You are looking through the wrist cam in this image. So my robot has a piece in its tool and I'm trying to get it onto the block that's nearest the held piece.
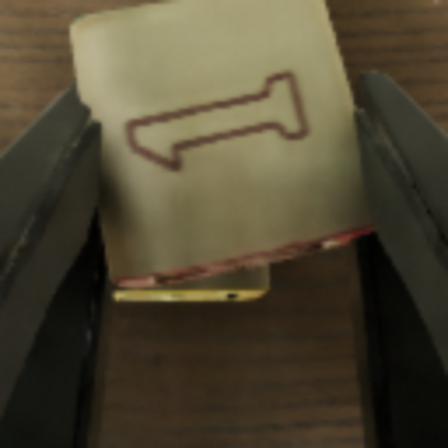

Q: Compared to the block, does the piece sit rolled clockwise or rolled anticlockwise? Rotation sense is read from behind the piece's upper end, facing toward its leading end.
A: anticlockwise

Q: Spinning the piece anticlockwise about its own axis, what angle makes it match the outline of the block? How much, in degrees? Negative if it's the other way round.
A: -10

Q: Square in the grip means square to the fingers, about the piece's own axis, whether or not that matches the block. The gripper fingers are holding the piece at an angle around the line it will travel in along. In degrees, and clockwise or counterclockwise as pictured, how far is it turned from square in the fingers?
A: 12 degrees, counterclockwise

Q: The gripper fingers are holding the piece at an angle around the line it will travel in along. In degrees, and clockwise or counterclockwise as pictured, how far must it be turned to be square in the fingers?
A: 12 degrees, clockwise

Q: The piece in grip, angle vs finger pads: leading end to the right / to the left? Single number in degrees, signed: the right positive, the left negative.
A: -3

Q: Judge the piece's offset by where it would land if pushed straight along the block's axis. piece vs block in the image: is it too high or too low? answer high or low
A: high

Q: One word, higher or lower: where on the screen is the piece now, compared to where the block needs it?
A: higher

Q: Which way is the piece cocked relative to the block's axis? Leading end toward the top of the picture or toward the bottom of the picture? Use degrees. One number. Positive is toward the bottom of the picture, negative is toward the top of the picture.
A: -2

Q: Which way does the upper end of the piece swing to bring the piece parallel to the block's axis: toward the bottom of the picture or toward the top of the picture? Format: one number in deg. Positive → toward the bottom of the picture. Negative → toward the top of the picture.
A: -2

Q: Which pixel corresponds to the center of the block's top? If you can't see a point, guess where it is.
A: x=166, y=195

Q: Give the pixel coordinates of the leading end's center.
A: x=216, y=168

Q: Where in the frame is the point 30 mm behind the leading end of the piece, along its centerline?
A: x=223, y=120

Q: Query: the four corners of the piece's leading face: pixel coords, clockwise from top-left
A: x=99, y=88, x=289, y=52, x=339, y=246, x=135, y=289

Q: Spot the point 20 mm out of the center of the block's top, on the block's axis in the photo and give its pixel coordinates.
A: x=159, y=168

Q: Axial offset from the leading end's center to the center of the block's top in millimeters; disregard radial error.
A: Unclear from nearly end-on: about 0 to 13 mm. A side view would settle it.

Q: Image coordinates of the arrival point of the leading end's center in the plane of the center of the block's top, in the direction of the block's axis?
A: x=215, y=179

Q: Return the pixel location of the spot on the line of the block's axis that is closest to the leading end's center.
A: x=163, y=185

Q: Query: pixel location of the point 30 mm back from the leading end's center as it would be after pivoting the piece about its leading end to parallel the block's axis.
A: x=221, y=111
